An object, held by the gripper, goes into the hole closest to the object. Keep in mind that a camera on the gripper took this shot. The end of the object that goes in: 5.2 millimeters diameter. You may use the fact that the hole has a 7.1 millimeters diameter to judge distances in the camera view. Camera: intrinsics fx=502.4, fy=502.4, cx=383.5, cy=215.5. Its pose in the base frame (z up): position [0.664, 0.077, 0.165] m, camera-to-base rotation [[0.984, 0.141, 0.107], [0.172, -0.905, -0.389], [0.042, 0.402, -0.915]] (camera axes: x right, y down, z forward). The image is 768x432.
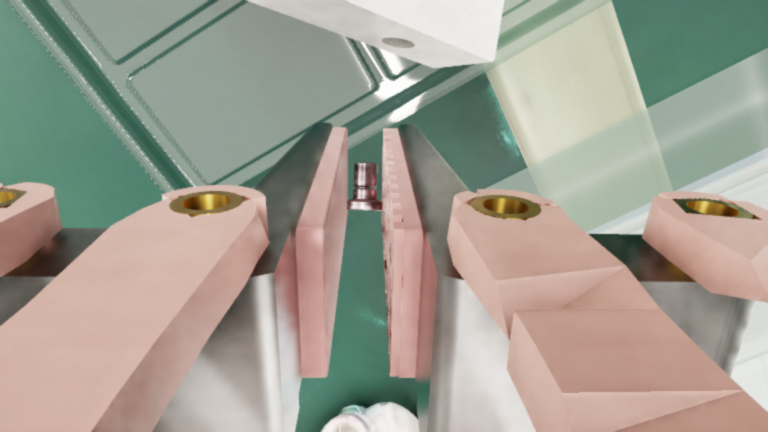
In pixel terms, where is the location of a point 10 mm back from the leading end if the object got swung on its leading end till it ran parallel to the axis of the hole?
(359, 208)
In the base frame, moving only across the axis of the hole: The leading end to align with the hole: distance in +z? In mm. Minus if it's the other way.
+3.4
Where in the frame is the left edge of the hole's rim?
(381, 40)
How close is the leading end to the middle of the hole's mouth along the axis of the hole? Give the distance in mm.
25.8 mm
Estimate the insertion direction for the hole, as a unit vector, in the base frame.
[0.00, 0.95, -0.32]
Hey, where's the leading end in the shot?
(366, 163)
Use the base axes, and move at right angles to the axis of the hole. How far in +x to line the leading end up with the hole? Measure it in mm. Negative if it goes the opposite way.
+2.7
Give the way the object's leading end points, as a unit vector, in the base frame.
[-0.11, 0.91, -0.40]
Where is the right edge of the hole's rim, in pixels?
(415, 45)
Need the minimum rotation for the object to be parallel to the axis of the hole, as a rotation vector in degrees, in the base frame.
[5, -2, -6]
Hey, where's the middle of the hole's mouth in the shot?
(398, 42)
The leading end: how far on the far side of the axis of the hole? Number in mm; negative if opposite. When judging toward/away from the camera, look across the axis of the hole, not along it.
+3.4
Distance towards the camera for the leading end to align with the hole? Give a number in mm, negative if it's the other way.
+3.4
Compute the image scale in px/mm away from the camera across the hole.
1.3
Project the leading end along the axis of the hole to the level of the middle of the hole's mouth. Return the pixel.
(383, 44)
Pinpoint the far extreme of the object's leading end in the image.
(366, 164)
